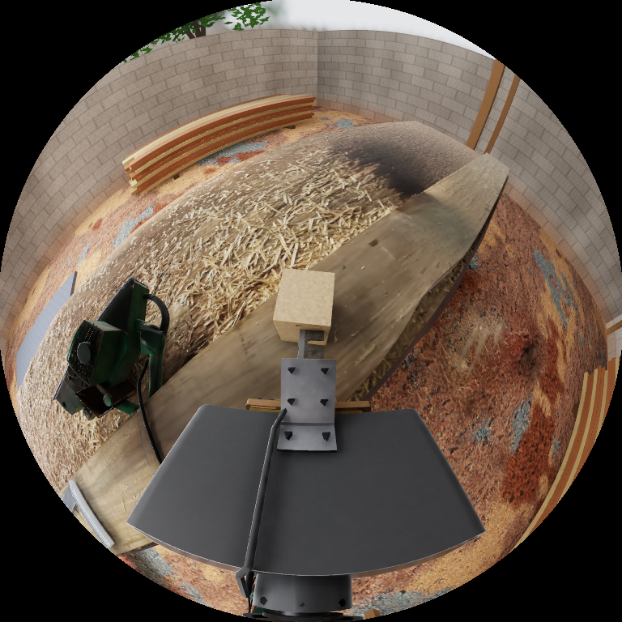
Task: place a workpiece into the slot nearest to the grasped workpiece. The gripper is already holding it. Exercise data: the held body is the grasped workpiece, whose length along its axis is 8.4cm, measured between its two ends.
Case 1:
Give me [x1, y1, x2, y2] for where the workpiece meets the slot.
[270, 280, 370, 380]
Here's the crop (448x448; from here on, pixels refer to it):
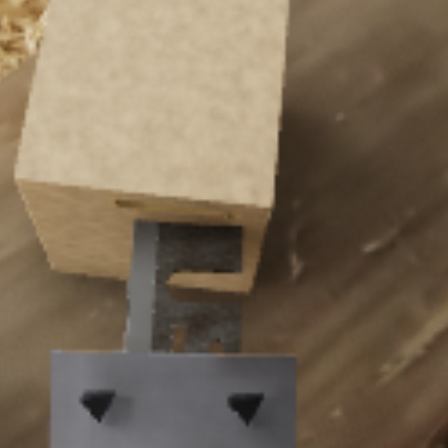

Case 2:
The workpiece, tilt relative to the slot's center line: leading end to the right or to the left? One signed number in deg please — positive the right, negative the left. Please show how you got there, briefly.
Leading end at (188, 224)
20 mm back along its center line: (184, 310)
If it were straight, that would be at (178, 310)
The difference has a component of 6.1 px to the right
At about 4.61 px/mm, that's 6.1 / 4.61 = 1.3 mm
Its back end leans asin(1.3 / 20) = 4° that way, so its leading end points to the left
So: -4

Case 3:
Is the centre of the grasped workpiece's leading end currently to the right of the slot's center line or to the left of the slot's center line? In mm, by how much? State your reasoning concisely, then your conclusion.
Leading end at (188, 224), slot at (174, 209)
Gap along the axis ≈ 2.4 mm
Pushed straight in, it lands at (189, 214)
Its miss has a component of 15.9 px to the right
Scale that way ≈ 4.46 px/mm
Offset = 15.9 / 4.46 = 3.6 mm
So: Right, 3.6 mm

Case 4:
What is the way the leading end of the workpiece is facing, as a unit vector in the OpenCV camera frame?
[0.05, -0.89, 0.46]

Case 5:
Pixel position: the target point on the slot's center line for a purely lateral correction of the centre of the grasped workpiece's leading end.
(173, 219)

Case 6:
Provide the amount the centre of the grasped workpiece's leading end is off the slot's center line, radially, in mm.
4.0 mm
